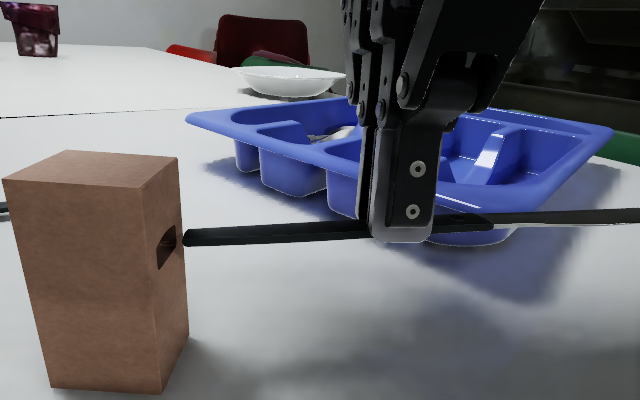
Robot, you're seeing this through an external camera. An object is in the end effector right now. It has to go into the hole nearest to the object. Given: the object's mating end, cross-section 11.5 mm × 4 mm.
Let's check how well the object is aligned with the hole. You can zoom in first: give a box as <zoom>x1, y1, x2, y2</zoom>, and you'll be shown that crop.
<zoom>150, 130, 340, 320</zoom>
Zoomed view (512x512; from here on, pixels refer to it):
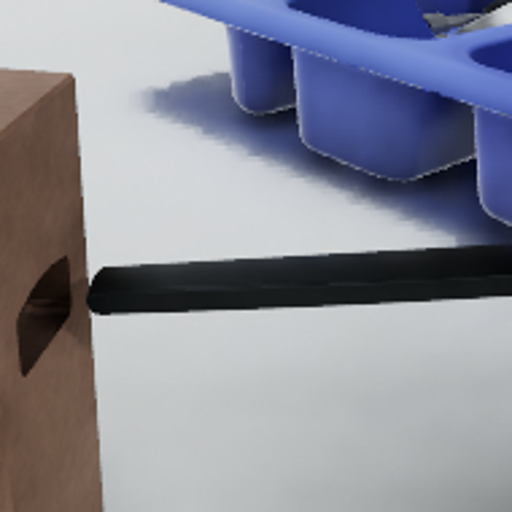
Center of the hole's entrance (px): (45, 310)
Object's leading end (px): (89, 289)
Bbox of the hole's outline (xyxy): [16, 257, 71, 375]
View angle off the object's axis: 81°
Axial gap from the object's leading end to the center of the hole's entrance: 3 mm
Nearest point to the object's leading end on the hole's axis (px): (71, 312)

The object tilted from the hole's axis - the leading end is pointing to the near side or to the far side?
Near side

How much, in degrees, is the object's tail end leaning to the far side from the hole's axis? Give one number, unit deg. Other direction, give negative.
9

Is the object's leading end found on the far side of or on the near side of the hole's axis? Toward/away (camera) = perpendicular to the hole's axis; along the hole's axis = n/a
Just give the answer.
Far side

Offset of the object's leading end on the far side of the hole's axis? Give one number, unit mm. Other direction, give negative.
6

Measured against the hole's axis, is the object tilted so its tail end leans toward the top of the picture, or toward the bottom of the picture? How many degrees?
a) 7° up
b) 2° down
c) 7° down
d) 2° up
a

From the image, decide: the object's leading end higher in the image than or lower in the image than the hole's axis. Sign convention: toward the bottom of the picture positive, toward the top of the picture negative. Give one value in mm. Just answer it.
-3

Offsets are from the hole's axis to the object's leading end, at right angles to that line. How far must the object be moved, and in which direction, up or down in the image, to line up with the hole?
3 mm down
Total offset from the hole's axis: 7 mm
